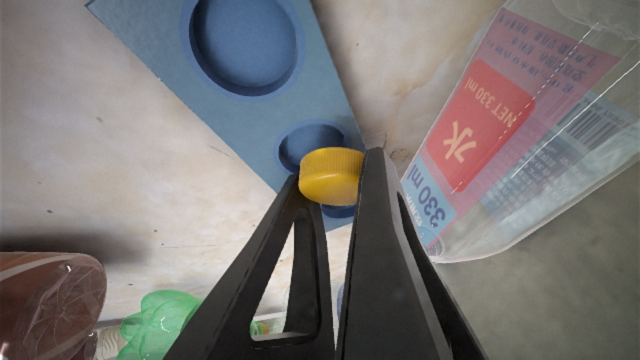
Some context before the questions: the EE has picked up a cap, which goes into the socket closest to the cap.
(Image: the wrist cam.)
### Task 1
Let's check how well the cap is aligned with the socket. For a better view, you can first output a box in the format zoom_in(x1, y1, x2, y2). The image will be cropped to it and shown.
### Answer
zoom_in(250, 50, 430, 230)
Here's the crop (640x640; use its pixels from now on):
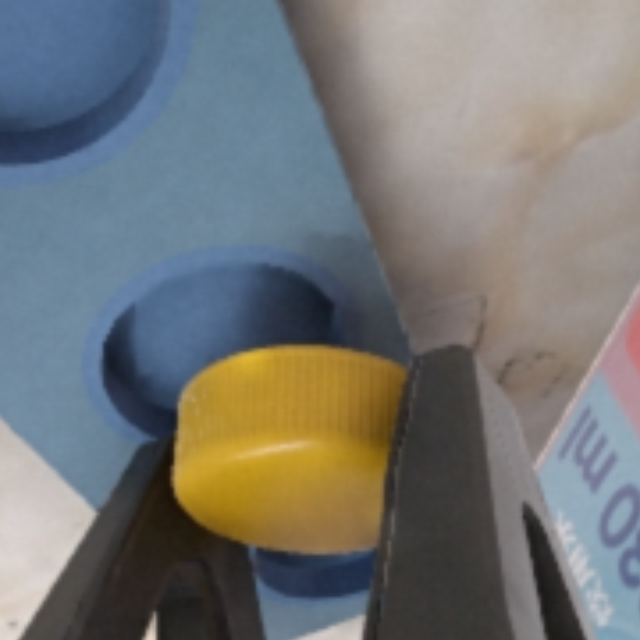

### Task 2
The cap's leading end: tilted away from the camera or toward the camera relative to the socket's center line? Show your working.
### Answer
If it were straight, the cap would be seen about 48° from end-on
It's seen about 61° from end-on
Its rear end leans 61 - 48 = 13° away from the camera, so its leading end points toward the camera
Final answer: Toward

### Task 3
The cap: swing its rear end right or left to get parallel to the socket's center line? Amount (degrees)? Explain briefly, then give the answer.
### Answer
Leading end at (310, 419)
10 mm back along its center line: (306, 499)
If it were straight, that would be at (331, 486)
The difference has a component of 26.9 px left
At about 9.38 px/mm, that's 26.9 / 9.38 = 2.9 mm
Its rear end leans asin(2.9 / 10) = 17° that way, so its leading end points right
Final answer: 17 degrees right

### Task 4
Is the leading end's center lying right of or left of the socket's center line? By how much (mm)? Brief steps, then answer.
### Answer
Leading end at (310, 419), socket at (225, 364)
Gap along the axis ≈ 15.8 mm
Pushed straight in, it lands at (283, 328)
Its miss has a component of 64.9 px right
Scale that way ≈ 7.91 px/mm
Offset = 64.9 / 7.91 = 8.2 mm
Final answer: 8.2 mm right

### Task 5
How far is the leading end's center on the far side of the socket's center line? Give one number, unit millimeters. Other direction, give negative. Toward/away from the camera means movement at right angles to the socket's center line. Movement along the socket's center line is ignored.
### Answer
-3.2
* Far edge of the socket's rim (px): (249, 441)
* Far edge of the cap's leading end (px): (328, 476)
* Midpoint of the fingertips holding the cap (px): (310, 442)
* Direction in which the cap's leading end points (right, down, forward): [0.08, -0.89, 0.44]
